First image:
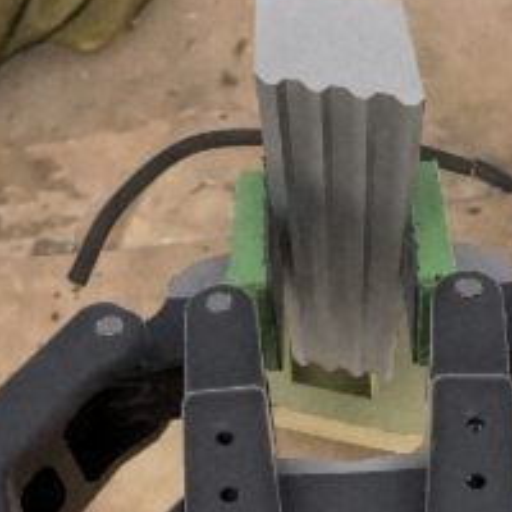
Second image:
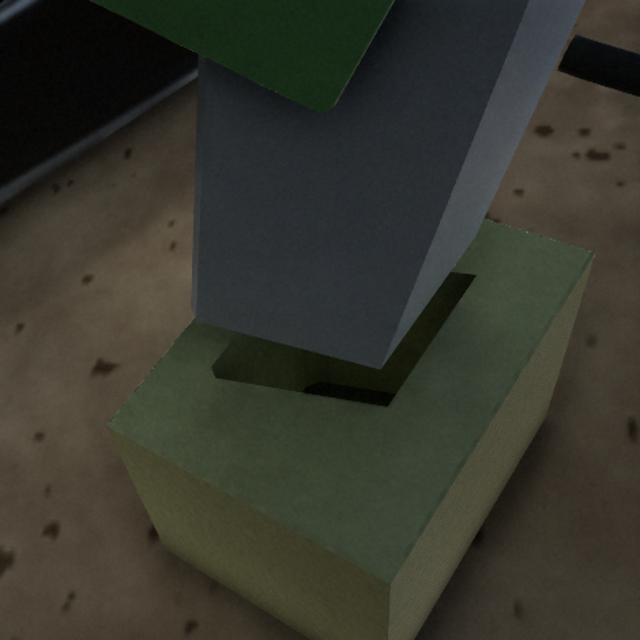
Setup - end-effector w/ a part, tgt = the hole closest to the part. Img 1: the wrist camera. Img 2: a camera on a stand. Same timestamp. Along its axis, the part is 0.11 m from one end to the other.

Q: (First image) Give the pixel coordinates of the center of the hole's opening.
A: [326, 344]

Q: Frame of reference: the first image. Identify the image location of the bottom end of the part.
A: [338, 329]

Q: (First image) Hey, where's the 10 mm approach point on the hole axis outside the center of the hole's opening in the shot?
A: [326, 336]

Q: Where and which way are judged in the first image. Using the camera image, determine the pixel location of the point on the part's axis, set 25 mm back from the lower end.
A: [337, 287]

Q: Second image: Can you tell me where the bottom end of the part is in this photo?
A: [332, 275]

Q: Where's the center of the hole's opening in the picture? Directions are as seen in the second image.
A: [340, 324]

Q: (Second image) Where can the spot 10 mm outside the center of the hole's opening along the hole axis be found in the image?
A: [338, 285]

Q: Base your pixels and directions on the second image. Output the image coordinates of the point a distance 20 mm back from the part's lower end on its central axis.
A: [357, 179]

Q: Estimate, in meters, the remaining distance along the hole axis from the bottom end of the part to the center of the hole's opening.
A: 0.0166 m

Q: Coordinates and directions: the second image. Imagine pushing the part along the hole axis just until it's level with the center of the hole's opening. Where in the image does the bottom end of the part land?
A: [336, 342]

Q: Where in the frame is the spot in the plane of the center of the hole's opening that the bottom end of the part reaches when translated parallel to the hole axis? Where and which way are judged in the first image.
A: [338, 343]

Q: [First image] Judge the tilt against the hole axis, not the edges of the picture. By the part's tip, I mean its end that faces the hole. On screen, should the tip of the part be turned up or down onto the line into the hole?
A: up

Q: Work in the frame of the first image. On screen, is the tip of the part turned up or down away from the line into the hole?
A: down

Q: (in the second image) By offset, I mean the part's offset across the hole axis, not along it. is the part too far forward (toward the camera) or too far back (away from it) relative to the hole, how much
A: too far forward, 3.6 mm

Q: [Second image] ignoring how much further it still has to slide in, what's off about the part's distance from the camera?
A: it's too close
